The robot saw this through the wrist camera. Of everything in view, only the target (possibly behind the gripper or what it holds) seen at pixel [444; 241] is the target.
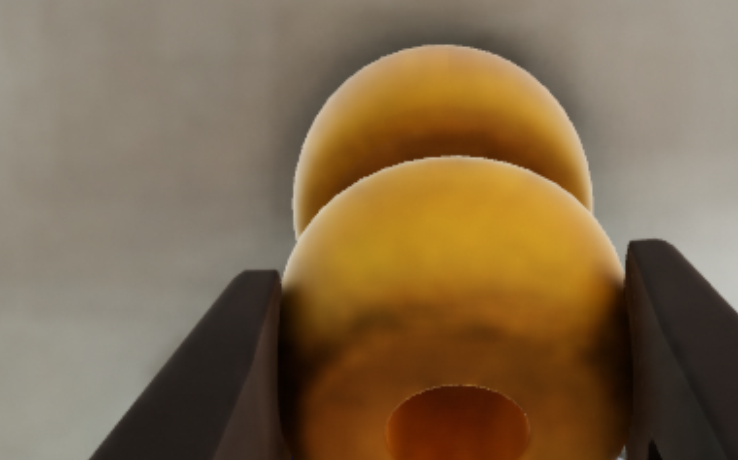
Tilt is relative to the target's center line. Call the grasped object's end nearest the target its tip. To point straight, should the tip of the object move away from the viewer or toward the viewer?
away
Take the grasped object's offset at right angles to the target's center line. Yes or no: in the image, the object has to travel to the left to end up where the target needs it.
Yes
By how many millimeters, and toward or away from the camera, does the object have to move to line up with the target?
2.8 mm away from the camera.
